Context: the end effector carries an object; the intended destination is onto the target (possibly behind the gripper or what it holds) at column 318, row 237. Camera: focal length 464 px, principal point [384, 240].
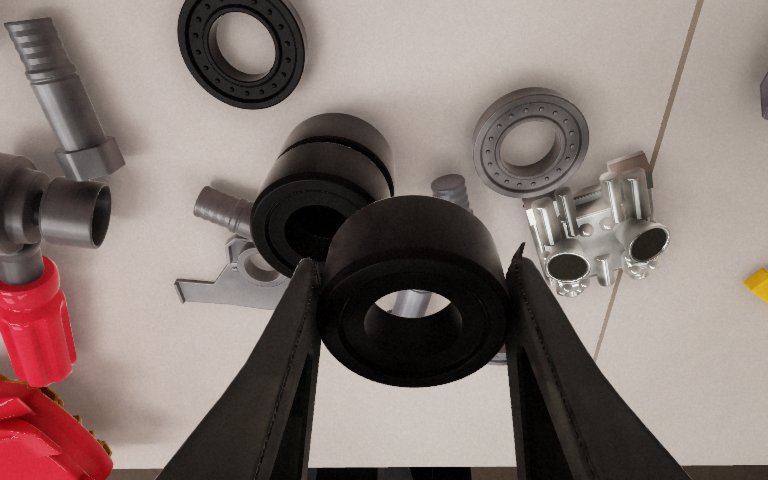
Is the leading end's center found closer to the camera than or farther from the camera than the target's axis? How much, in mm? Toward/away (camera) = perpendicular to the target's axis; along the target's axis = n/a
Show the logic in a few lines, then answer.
Leading end at [411, 265], target at [318, 237]
Gap along the axis ≈ 22.4 mm
Pushed straight on, it lands at [410, 218]
Its miss has a component of 29.8 px closer to the camera
Scale that way ≈ 2.61 px/mm
Offset = 29.8 / 2.61 = 11.4 mm
Answer: Closer, 11.4 mm
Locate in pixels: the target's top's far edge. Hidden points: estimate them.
[316, 288]
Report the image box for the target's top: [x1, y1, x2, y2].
[251, 176, 387, 288]
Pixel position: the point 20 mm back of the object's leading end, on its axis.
[412, 320]
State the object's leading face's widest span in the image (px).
169 px
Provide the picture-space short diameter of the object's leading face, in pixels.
131 px
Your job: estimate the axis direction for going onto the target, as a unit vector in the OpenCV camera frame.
[0.03, -0.60, 0.80]
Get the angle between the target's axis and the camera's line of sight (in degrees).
38°
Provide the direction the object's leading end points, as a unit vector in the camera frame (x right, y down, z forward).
[0.04, -0.59, 0.81]
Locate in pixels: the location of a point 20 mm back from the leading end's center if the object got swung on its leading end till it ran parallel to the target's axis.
[413, 320]
